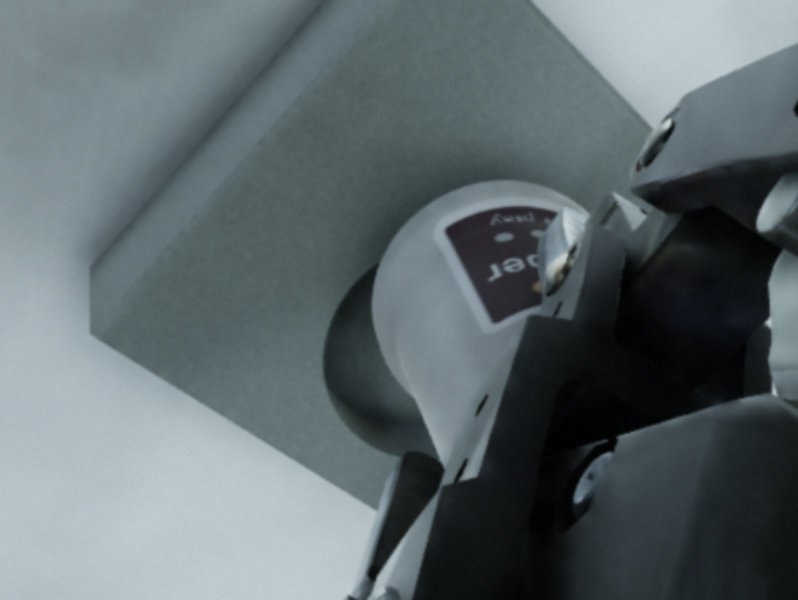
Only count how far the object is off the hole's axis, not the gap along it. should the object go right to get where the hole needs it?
no
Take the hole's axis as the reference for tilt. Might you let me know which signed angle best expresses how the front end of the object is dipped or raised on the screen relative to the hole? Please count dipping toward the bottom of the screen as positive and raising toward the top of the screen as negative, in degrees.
-3°
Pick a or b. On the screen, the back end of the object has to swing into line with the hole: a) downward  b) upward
b
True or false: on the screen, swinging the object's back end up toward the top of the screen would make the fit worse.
False
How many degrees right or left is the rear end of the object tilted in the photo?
6° left.
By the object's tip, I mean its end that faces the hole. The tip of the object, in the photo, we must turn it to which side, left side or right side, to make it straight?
left
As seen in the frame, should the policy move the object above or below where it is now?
Below
